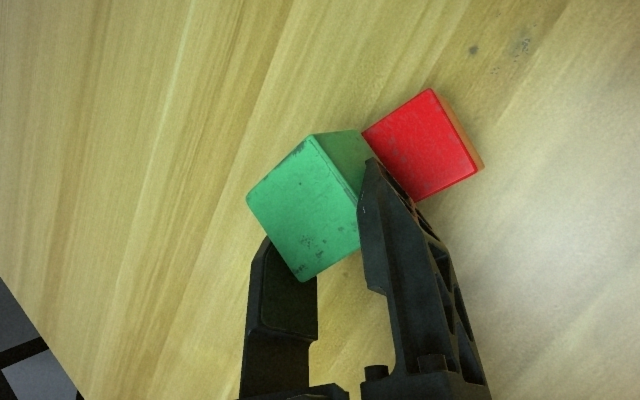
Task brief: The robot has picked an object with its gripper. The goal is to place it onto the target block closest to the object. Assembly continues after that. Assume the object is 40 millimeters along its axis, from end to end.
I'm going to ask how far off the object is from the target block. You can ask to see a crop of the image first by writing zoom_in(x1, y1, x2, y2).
zoom_in(180, 60, 520, 400)
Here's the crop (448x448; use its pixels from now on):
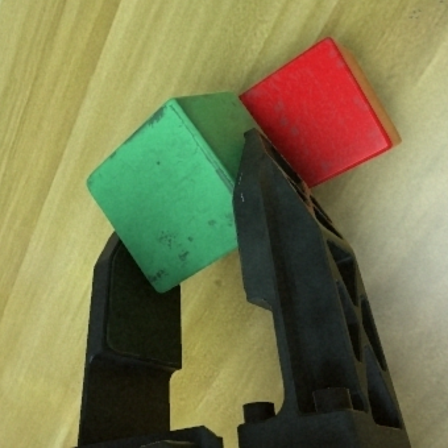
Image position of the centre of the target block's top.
(302, 123)
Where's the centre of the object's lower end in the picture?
(223, 172)
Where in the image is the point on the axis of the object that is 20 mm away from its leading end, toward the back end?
(197, 186)
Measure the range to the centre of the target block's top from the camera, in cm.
14.9 cm
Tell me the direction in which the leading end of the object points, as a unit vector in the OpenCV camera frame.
[0.48, -0.23, 0.85]
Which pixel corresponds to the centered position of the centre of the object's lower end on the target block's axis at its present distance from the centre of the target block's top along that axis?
(295, 123)
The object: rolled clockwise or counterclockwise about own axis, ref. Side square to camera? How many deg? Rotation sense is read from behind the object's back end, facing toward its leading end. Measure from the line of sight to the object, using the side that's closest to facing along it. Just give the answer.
9 deg counterclockwise
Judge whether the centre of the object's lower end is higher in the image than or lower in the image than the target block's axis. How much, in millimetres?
11.9 mm lower
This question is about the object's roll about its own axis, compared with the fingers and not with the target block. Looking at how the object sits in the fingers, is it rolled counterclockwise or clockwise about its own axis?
Counterclockwise
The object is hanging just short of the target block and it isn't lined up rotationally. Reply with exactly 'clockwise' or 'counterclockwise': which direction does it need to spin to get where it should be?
clockwise
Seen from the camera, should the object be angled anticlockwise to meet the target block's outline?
No
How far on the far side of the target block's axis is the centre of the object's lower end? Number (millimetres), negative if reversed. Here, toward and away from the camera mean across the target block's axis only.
26.8
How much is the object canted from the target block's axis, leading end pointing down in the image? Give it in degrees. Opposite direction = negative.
-6
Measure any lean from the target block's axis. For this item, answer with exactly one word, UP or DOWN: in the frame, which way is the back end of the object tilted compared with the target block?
DOWN
